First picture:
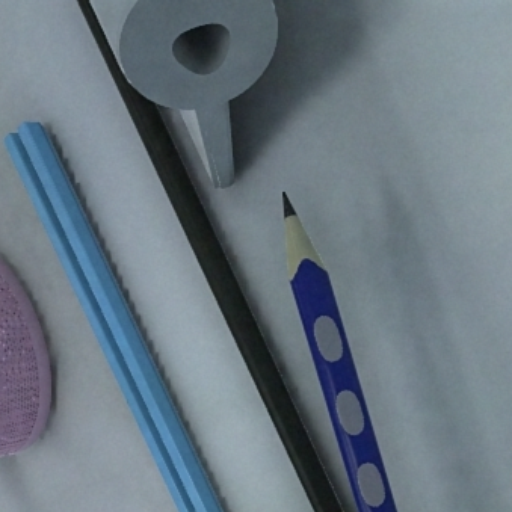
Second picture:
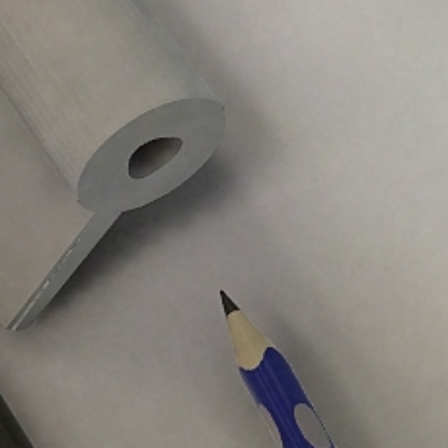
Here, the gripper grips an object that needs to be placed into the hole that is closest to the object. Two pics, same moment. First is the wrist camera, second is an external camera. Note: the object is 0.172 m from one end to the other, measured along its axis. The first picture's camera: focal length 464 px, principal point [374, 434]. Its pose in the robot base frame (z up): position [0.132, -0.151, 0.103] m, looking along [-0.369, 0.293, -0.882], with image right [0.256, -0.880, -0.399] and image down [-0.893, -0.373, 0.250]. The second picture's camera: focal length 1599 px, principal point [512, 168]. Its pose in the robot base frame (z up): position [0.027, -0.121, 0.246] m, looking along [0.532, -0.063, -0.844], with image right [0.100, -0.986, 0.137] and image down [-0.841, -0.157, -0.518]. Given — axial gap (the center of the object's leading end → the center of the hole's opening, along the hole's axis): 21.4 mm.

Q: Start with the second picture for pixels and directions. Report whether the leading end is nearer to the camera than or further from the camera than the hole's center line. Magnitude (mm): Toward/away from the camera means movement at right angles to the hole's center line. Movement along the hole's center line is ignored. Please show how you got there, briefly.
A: The second picture: leading end at [220, 290], hole at [153, 156]
The first picture: leading end at [283, 192], hole at [203, 49]
Let g be the gap along the axis, d the offset away from the second picture's camera, and s the offset to the right in the second picture
s ≈ -3.4 mm
In the second picture it looks 22.6 mm out along the axis: 0.88 g + 0.48 d = 22.6
In the first picture it looks 2.7 mm across the axis (right is positive): 0.67 d + 0.74 s = 2.7
Solving: g = 21.4 mm, d = 7.8 mm
Answer: further, 7.8 mm
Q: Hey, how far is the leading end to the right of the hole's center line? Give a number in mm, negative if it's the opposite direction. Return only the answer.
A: -3.4
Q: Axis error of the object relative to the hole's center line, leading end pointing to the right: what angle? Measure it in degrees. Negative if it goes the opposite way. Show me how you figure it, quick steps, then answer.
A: Leading end at [220, 290]
20 mm back along its center line: [277, 396]
If it were straight, that would be at [292, 392]
The difference has a component of 14.4 px to the left
At about 6.9 px/mm, that's 14.4 / 6.9 = 2.1 mm
Its rear end leans asin(2.1 / 20) = 6° that way, so its leading end points to the right
Answer: 6
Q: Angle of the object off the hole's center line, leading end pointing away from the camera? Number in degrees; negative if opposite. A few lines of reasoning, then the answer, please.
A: Leading end at [220, 290]
20 mm back along its center line: [277, 396]
If it were straight, that would be at [292, 392]
The difference has a component of 3.9 px nearer to the camera
At about 2.19 px/mm, that's 3.9 / 2.19 = 1.8 mm
Its rear end leans asin(1.8 / 20) = 5° that way, so its leading end points further from the camera
Answer: 5
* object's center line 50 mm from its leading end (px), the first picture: [360, 455]
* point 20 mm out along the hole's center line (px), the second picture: [222, 253]
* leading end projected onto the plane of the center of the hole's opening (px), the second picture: [148, 188]
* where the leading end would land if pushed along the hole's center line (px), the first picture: [232, 78]
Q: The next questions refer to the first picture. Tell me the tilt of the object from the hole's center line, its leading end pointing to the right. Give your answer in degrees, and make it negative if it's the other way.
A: 8
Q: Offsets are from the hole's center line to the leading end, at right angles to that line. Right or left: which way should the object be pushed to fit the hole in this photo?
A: It should be pushed to the left.
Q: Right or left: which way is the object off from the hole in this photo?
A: It's off to the right.
